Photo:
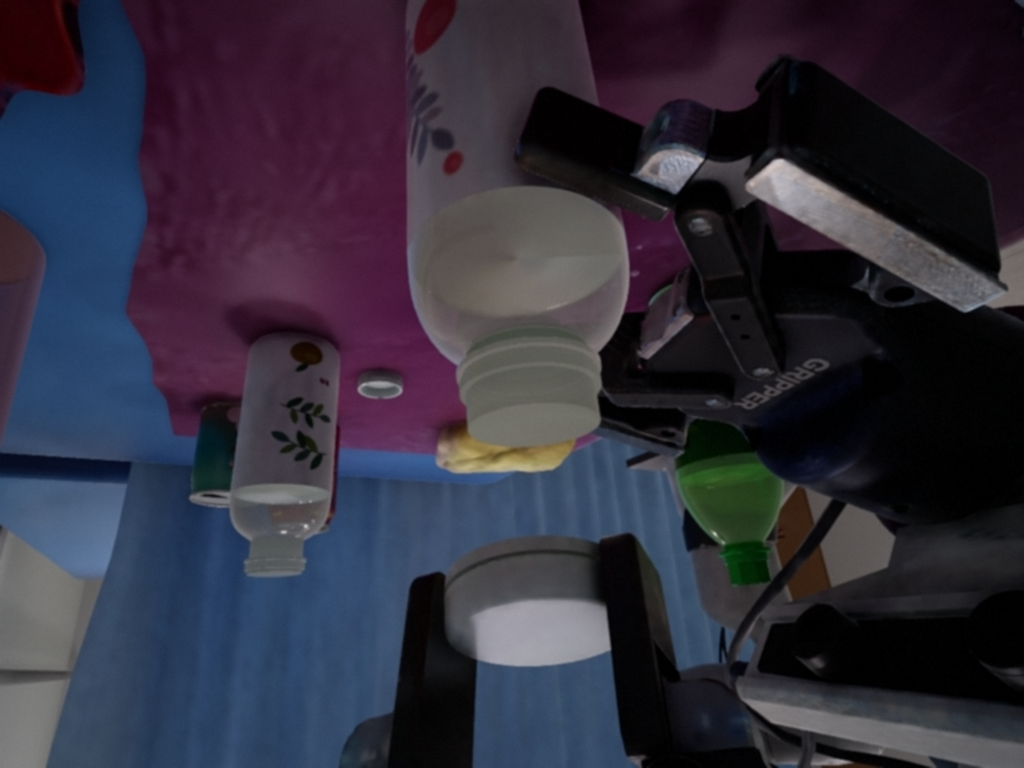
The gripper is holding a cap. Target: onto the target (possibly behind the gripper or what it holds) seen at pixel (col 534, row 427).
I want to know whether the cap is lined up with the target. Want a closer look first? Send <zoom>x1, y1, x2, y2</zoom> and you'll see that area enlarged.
<zoom>240, 290, 690, 740</zoom>
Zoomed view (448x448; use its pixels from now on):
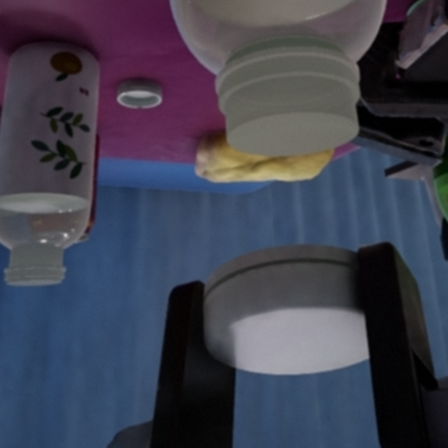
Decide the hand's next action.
Tilt the cap's tail end 20 degrees away from the camera, pivoting on its leading end. Move the cap 2.6 mm right and 12.0 mm away from the camera. Then push it straight on.
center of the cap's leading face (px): (294, 288)
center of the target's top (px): (292, 136)
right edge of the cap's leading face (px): (384, 282)
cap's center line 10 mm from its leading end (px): (298, 335)
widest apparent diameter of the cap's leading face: 181 px
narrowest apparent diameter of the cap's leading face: 79 px
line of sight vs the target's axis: 71 degrees
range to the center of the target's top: 15.2 cm
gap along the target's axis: 38.9 mm
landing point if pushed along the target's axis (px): (281, 121)
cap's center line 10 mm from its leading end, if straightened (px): (298, 338)
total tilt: 20 degrees
